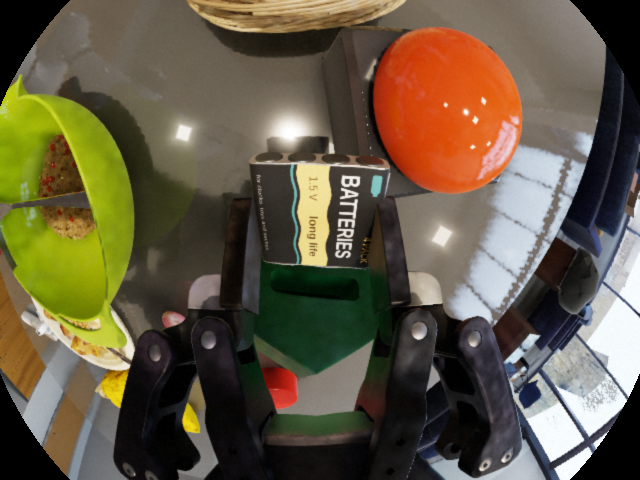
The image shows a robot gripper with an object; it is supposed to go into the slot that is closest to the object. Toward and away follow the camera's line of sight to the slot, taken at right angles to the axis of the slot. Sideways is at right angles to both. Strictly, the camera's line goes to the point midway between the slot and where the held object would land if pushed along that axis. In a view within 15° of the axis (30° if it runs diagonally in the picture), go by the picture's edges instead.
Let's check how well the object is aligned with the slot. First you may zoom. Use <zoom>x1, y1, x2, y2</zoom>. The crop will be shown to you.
<zoom>250, 120, 470, 340</zoom>
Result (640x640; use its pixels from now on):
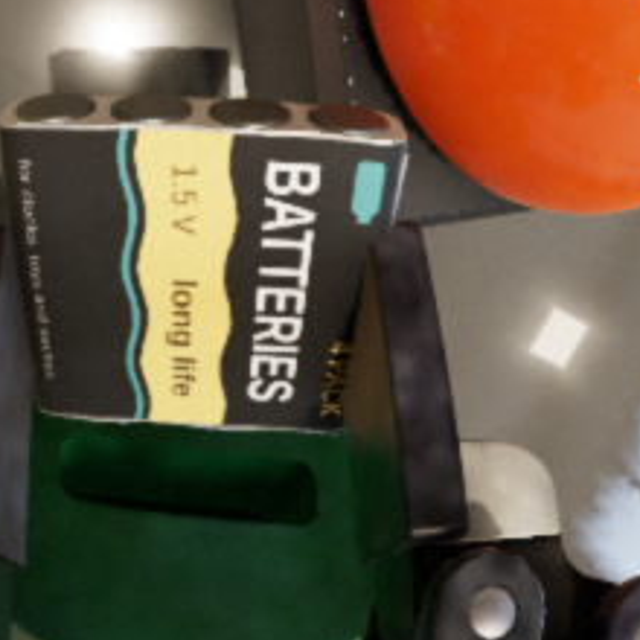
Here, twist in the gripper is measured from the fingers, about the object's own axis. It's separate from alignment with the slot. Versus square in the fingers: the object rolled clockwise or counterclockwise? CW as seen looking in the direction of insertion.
Clockwise
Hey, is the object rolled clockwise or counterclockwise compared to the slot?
Clockwise
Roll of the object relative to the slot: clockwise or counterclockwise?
Clockwise
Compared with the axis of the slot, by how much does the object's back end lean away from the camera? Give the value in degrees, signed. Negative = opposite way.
9
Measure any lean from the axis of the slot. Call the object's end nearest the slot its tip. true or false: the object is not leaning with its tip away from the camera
true
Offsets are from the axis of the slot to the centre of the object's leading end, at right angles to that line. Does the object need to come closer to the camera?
No.
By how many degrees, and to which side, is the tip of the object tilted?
20° to the right
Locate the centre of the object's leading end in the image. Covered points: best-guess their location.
[193, 403]
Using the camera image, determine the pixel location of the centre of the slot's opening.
[194, 481]
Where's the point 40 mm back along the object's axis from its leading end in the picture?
[199, 131]
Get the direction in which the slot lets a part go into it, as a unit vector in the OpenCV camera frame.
[-0.28, 0.56, 0.78]
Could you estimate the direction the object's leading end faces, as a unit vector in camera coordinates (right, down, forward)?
[-0.02, 0.79, 0.61]
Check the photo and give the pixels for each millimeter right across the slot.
5.7
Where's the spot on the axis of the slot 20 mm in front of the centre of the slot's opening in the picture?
[229, 427]
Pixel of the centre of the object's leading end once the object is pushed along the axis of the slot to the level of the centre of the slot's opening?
[154, 477]
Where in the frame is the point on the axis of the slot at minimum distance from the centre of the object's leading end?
[241, 409]
